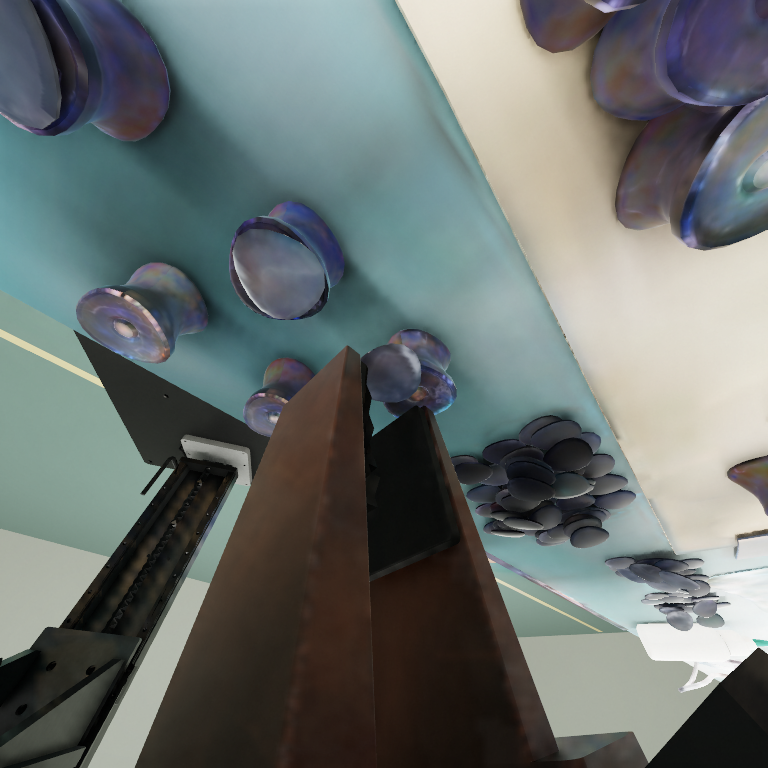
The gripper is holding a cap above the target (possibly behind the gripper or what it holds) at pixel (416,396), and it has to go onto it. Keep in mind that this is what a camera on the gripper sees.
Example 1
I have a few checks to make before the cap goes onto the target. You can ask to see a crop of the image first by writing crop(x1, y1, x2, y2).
crop(260, 240, 510, 490)
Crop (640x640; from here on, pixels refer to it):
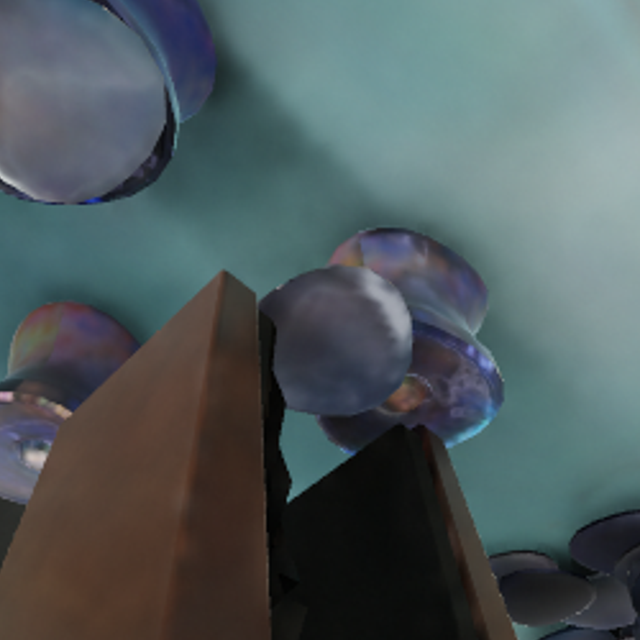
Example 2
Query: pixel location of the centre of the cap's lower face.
[325, 344]
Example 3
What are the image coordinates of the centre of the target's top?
[400, 399]
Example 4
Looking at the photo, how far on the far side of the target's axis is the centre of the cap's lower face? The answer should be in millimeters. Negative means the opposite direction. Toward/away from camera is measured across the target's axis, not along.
-10.2
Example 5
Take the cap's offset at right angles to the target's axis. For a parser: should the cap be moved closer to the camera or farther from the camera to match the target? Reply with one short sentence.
It should be moved farther from the camera.
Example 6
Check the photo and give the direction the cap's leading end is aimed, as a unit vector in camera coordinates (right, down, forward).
[-0.08, -0.64, 0.77]
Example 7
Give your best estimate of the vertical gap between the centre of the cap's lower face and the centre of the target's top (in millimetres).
2.5 mm
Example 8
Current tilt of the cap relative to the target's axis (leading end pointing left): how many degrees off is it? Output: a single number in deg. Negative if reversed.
+8.7
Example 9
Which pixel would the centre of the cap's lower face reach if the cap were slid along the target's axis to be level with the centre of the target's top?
[326, 330]
